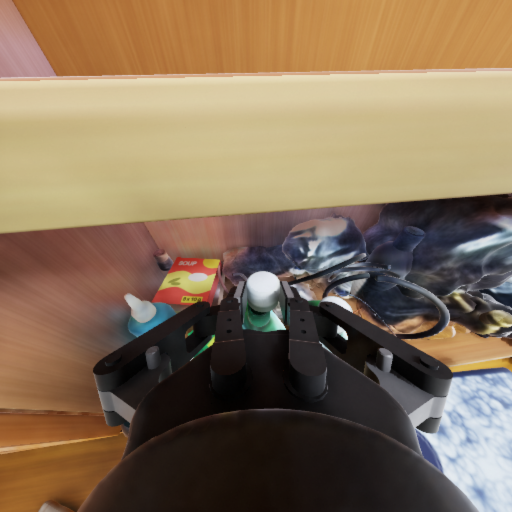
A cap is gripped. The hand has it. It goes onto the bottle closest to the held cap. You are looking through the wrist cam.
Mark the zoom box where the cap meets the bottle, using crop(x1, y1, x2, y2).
crop(200, 240, 300, 340)
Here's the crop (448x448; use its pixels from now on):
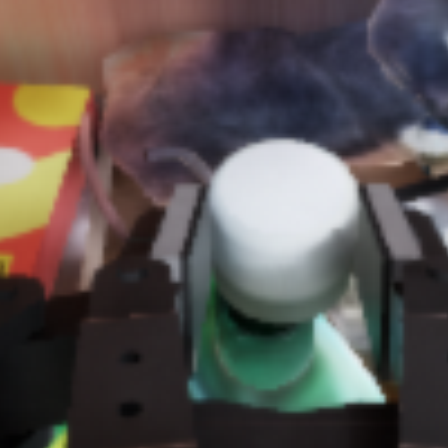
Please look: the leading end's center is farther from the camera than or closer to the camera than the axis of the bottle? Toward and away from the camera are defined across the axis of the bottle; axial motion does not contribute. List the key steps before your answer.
Leading end at (282, 262), bottle at (265, 296)
Gap along the axis ≈ 2.2 mm
Pushed straight on, it lands at (282, 267)
Its miss has a component of 29.4 px farther from the camera
Scale that way ≈ 4.16 px/mm
Offset = 29.4 / 4.16 = 7.1 mm
=> farther
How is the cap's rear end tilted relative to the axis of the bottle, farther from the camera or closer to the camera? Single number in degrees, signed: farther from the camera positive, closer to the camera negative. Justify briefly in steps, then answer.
If it were straight, the cap would be seen about 30° from end-on
It's seen about 38° from end-on
Its rear end leans 38 - 30 = 8° farther from the camera, so its leading end points closer to the camera
=> +8
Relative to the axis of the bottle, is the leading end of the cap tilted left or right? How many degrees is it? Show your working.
Leading end at (282, 262)
20 mm back along its center line: (282, 199)
If it were straight, that would be at (283, 210)
The difference has a component of 0.7 px left
At about 4.95 px/mm, that's 0.7 / 4.95 = 0.1 mm
Its rear end leans asin(0.1 / 20) = 0° that way
=> 0°
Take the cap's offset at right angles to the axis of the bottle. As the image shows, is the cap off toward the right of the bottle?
Yes
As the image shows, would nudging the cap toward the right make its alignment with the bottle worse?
Yes
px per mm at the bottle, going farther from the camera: 4.3
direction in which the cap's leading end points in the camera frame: [0.02, 0.79, 0.61]
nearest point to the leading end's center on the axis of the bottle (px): (264, 291)
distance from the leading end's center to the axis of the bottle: 8.0 mm
